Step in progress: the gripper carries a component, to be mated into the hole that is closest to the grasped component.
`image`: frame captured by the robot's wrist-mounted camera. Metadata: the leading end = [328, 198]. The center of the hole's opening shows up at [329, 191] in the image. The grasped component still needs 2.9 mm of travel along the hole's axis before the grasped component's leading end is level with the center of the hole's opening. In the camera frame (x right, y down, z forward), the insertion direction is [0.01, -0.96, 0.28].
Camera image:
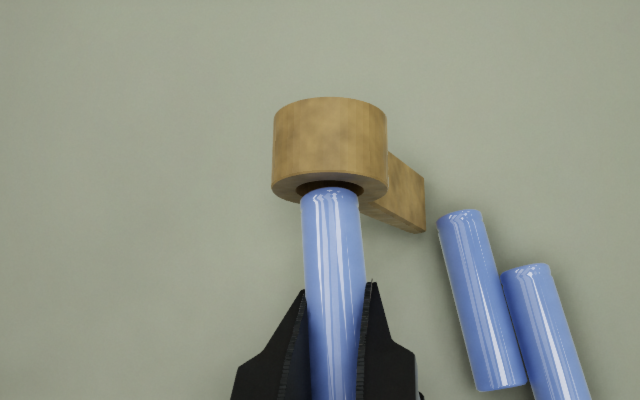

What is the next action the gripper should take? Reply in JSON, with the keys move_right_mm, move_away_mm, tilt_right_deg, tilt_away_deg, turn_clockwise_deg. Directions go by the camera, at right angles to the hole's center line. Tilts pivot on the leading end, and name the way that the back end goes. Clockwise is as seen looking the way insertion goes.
{"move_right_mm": 0.3, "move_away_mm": 1.7, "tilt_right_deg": -5, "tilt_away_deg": 9, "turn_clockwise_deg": 0}
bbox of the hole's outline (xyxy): [295, 180, 363, 200]
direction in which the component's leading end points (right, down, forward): [-0.07, -0.90, 0.42]
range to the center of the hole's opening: 17.8 cm
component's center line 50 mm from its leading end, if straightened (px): [327, 366]
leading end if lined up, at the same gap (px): [329, 199]
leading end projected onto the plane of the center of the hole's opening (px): [328, 189]
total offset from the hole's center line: 2 mm
